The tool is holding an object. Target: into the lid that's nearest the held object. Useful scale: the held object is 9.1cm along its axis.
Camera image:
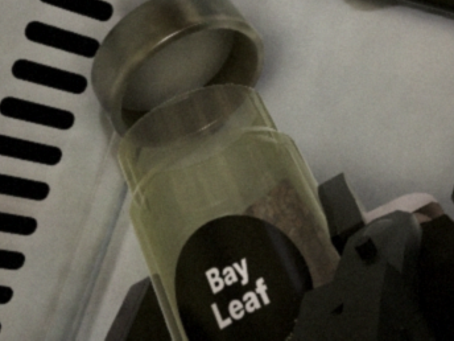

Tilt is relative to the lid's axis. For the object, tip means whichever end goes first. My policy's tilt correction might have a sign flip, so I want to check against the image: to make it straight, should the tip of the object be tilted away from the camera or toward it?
The tip should be tilted away from the camera.

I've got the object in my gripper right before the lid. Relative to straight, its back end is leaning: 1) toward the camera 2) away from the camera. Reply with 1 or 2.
2

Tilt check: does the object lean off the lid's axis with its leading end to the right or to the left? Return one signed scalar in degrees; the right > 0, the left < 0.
8.4

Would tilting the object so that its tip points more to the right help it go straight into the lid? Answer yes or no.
no

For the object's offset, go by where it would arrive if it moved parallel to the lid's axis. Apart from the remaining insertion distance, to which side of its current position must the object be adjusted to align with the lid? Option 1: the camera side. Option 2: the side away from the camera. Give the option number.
1

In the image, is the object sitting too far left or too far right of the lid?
Left

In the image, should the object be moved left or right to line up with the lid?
Right

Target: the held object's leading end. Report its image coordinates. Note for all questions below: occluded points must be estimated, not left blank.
(192, 131)

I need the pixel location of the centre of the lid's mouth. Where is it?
(192, 89)

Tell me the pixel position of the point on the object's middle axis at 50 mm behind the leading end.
(278, 325)

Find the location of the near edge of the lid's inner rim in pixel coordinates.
(166, 47)

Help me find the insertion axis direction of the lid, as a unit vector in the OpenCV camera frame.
[-0.52, -0.67, 0.53]

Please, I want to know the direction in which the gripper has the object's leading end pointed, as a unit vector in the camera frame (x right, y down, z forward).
[-0.41, -0.78, 0.48]

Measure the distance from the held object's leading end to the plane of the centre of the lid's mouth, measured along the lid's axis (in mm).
9.6 mm

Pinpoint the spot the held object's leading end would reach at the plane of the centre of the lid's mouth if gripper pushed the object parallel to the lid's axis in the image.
(175, 105)

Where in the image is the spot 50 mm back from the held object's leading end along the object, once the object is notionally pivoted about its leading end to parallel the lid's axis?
(305, 303)

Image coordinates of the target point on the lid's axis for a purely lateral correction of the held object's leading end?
(211, 115)
